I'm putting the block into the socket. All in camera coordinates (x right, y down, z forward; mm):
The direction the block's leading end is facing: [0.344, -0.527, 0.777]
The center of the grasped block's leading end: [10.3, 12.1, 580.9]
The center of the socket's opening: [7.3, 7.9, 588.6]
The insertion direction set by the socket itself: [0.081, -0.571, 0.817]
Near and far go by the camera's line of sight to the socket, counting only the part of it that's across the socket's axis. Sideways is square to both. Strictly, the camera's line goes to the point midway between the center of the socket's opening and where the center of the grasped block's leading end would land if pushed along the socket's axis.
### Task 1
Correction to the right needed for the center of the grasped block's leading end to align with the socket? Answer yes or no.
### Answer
No
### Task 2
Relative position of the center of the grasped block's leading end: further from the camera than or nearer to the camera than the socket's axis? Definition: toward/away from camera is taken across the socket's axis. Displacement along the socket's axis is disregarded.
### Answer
Nearer
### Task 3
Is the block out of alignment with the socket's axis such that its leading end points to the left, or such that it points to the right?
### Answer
Right
